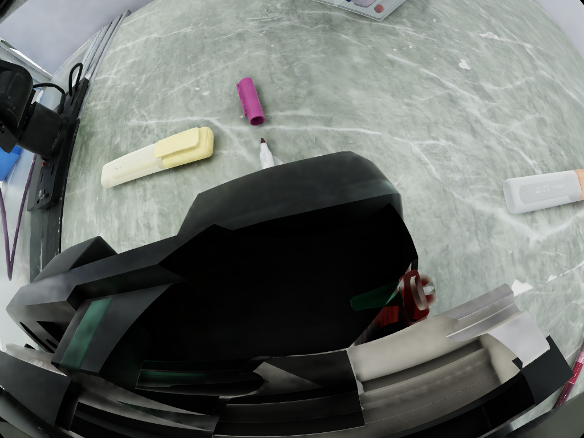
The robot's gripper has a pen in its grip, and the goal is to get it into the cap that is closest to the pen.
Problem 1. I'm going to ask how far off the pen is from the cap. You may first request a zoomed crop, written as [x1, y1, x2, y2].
[220, 90, 320, 190]
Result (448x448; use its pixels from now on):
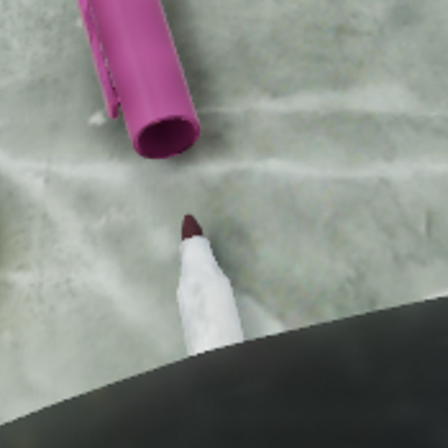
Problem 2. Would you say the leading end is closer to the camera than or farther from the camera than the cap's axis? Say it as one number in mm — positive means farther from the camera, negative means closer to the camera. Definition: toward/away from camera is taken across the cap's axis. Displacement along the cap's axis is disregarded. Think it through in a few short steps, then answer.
Leading end at (188, 215), cap at (166, 138)
Gap along the axis ≈ 13.0 mm
Pushed straight in, it lands at (167, 150)
Its miss has a component of 11.8 px farther from the camera
Scale that way ≈ 3.74 px/mm
Offset = 11.8 / 3.74 = 3.2 mm
Answer: 3.2
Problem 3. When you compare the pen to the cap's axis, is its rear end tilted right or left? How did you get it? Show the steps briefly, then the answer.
Leading end at (188, 215)
20 mm back along its center line: (211, 325)
If it were straight, that would be at (222, 325)
The difference has a component of 10.6 px left
At about 6.98 px/mm, that's 10.6 / 6.98 = 1.5 mm
Its rear end leans asin(1.5 / 20) = 4° that way, so its leading end points right
Answer: Left
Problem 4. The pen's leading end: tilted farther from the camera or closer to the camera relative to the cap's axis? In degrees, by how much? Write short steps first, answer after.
If it were straight, the pen would be seen about 57° from end-on
It's seen about 54° from end-on
Its rear end leans 57 - 54 = 3° closer to the camera, so its leading end points farther from the camera
Answer: Farther, 3 degrees
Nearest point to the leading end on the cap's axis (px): (187, 203)
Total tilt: 5 degrees
